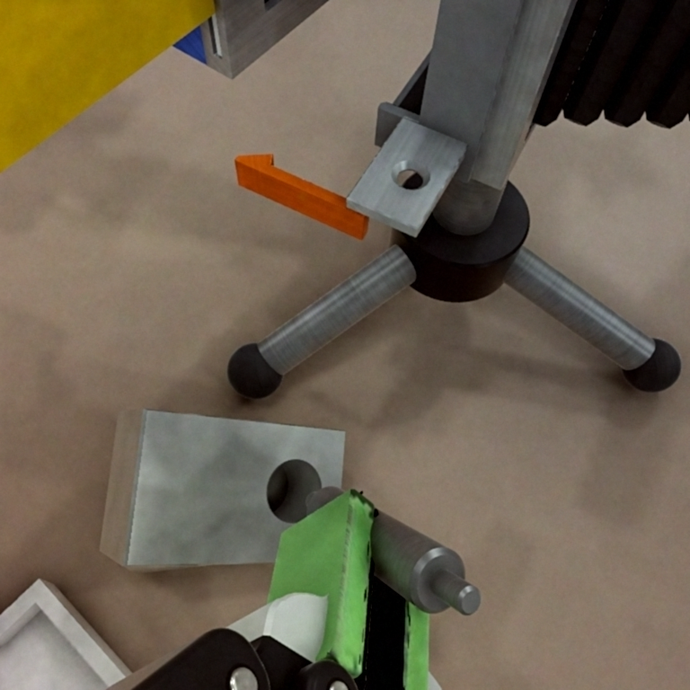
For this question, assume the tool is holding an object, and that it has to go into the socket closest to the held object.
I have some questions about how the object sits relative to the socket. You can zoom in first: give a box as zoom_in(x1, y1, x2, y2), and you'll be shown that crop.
zoom_in(240, 360, 480, 600)
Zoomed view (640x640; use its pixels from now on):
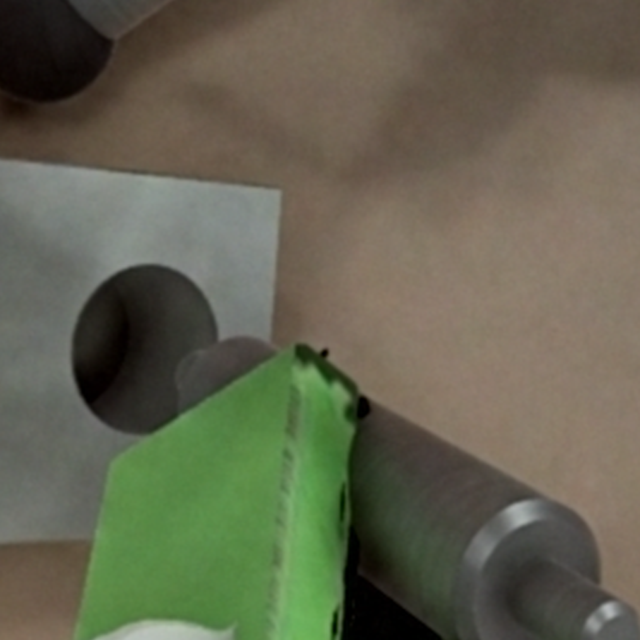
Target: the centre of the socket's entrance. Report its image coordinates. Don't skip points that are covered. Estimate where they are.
[146, 348]
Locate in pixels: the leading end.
[196, 373]
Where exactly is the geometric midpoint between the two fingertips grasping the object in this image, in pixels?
[301, 487]
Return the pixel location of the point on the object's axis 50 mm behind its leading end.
[459, 543]
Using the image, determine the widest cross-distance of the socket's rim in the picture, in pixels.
173 px
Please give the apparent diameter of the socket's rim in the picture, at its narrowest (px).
146 px
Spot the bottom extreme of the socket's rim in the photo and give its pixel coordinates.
[132, 434]
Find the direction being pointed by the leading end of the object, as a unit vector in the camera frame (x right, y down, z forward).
[-0.42, -0.03, 0.90]
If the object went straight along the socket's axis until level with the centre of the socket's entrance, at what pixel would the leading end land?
[126, 361]
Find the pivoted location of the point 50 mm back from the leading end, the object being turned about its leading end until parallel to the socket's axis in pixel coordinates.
[533, 431]
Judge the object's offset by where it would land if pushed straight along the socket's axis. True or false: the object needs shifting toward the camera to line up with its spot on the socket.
False
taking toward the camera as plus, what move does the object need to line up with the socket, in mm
-2.2 mm
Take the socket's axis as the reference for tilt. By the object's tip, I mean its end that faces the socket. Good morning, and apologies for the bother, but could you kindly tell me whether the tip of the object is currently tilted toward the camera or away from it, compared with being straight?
Away
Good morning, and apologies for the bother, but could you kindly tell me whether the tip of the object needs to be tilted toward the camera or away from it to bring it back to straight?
Toward
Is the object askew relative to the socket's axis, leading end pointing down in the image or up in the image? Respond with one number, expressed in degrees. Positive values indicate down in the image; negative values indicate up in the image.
-10
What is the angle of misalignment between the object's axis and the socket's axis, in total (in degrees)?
11°
